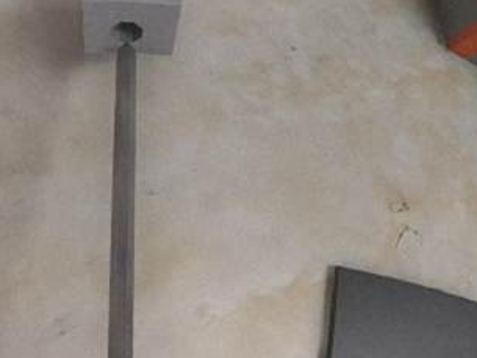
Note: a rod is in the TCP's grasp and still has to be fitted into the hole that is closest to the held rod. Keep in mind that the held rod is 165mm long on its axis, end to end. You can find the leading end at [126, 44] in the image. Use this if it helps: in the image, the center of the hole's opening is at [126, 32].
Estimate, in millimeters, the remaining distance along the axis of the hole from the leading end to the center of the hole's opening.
3.6 mm
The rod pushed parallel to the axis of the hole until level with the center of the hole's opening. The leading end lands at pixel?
[126, 37]
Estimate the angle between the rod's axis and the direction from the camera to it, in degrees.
41
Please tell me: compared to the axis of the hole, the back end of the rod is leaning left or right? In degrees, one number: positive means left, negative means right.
0
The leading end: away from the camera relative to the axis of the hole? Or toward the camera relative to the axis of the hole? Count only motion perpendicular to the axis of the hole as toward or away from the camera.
Away
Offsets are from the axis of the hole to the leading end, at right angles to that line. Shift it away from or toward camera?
Toward
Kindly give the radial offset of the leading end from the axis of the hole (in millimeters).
1.8
